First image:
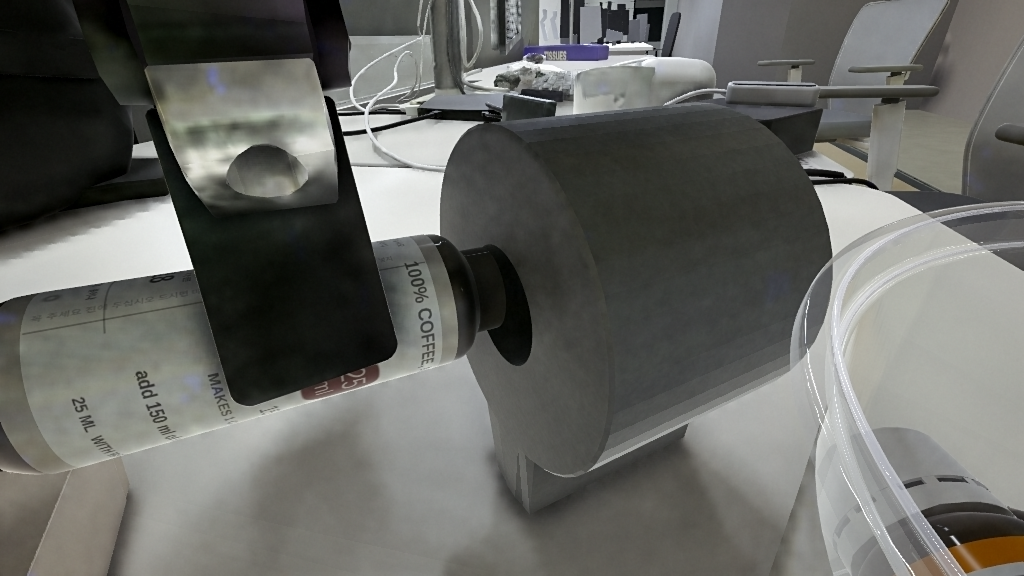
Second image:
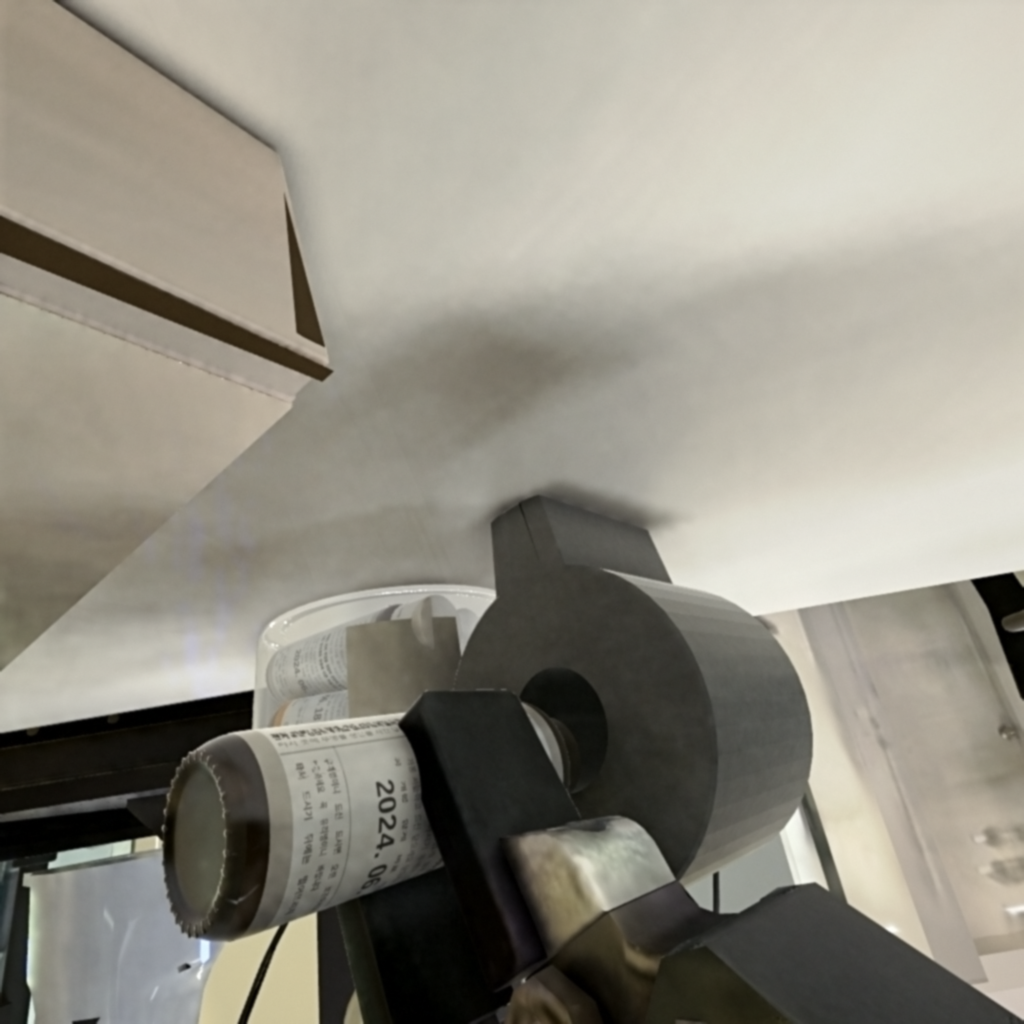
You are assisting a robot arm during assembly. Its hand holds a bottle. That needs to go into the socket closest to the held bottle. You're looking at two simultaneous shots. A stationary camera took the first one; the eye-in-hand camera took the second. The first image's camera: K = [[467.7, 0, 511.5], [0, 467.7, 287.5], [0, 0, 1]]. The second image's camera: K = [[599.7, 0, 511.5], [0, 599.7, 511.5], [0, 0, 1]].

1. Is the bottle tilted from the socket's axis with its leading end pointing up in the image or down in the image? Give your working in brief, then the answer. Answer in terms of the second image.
Leading end at (549,757)
50 mm back along its center line: (336,806)
If it were straight, that would be at (335,790)
The difference has a component of 16.1 px down in the image
At about 7.41 px/mm, that's 16.1 / 7.41 = 2.2 mm
Its tail end leans asin(2.2 / 50) = 3° that way, so its leading end points up in the image
Final answer: up
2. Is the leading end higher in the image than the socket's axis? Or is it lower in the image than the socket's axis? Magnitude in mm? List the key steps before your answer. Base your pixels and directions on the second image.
Leading end at (549,757), socket at (558,728)
Gap along the axis ≈ 3.3 mm
Pushed straight in, it lands at (559,756)
Its miss has a component of 27.7 px down in the image
Scale that way ≈ 5.04 px/mm
Offset = 27.7 / 5.04 = 5.5 mm
Final answer: lower, 5.5 mm
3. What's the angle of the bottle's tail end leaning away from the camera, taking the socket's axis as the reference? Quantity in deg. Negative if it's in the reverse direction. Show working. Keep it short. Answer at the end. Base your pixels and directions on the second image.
Leading end at (549,757)
50 mm back along its center line: (336,806)
If it were straight, that would be at (335,790)
The difference has a component of 0.3 px towards the camera
At about 3.68 px/mm, that's 0.3 / 3.68 = 0.1 mm
Its tail end leans asin(0.1 / 50) = 0° that way
Final answer: 0
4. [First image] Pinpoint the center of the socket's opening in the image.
(500,305)
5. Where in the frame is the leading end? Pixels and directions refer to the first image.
(487,287)
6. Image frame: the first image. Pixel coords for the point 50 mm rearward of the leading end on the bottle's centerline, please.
(184,353)
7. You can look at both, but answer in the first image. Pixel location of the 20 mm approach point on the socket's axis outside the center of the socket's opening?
(405,332)
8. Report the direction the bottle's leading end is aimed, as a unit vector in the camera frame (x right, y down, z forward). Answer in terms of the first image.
[0.88, -0.20, 0.43]
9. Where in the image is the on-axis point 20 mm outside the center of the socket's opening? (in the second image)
(492,735)
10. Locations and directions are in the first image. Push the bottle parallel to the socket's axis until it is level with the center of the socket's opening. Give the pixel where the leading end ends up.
(502,283)
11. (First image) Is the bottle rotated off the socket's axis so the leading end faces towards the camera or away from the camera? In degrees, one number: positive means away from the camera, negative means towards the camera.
1
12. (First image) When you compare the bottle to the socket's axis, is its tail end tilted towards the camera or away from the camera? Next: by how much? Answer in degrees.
towards, 1 degree
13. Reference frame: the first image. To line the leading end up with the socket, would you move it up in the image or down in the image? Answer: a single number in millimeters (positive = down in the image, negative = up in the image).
4.2
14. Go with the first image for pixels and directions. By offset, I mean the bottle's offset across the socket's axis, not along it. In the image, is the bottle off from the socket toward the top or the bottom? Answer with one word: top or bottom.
top
